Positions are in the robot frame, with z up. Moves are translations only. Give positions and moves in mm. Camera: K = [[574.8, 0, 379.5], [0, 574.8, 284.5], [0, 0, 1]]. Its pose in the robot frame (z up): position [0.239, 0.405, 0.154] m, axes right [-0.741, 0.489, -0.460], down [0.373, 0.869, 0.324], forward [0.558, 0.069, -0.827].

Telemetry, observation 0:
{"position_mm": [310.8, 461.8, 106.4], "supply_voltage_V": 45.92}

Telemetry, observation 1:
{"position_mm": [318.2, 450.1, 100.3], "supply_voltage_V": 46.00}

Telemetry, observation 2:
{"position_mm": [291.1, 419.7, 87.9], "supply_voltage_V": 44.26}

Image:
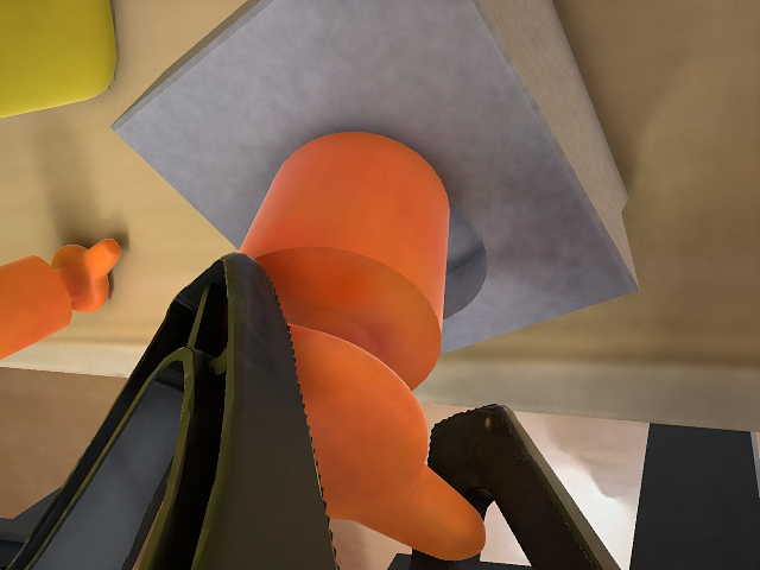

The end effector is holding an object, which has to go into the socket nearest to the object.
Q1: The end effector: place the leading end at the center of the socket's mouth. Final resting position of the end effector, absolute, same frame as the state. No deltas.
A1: [295.3, 431.0, 79.2]

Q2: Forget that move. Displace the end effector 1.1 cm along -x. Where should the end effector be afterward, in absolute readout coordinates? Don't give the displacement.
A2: [280.1, 419.7, 87.9]
